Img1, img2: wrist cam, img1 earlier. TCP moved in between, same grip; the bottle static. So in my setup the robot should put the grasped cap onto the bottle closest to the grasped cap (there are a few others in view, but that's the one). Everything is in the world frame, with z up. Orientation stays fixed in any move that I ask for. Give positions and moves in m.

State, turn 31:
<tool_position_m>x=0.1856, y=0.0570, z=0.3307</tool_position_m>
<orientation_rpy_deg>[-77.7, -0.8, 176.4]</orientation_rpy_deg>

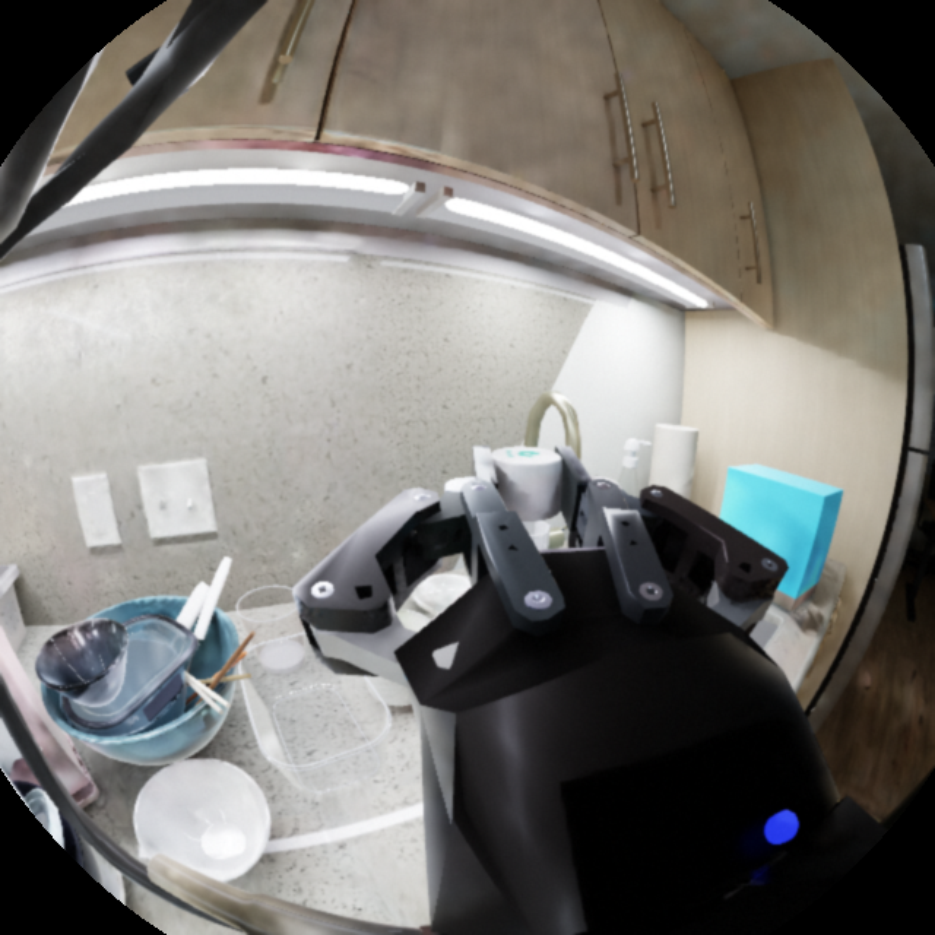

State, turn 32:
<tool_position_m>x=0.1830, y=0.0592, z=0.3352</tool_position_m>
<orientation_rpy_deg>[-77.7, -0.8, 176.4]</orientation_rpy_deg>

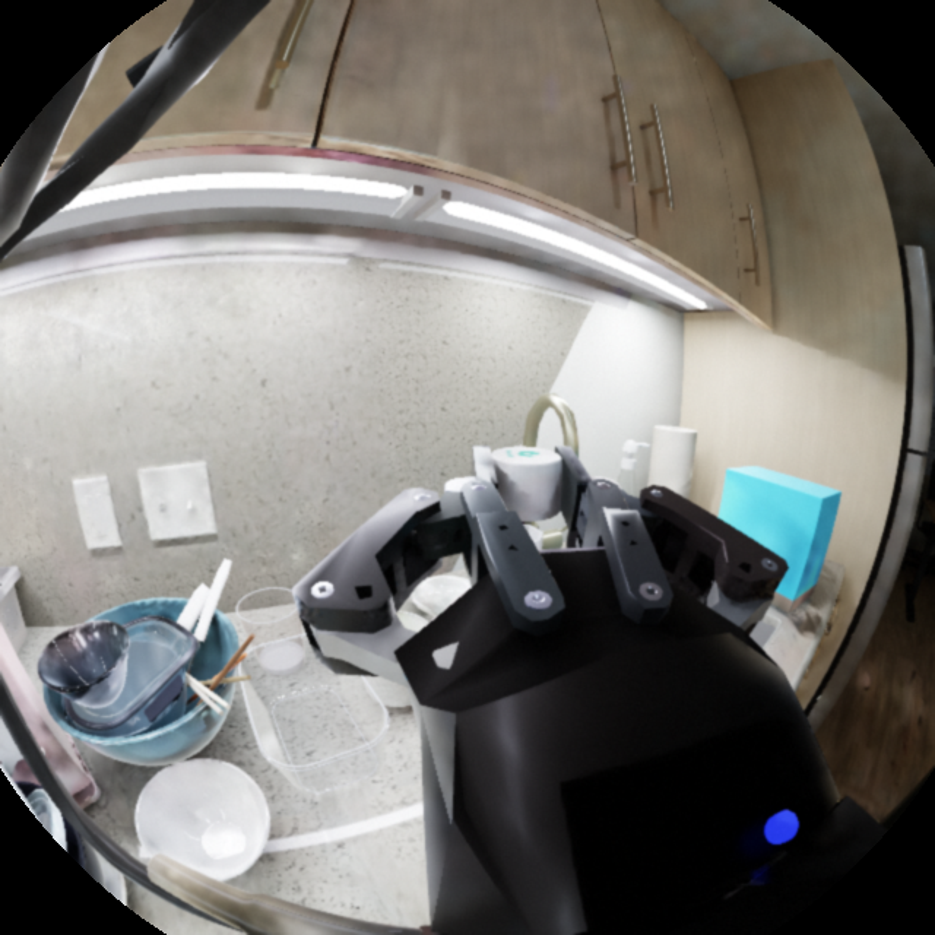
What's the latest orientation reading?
[-77.7, -0.8, 176.4]
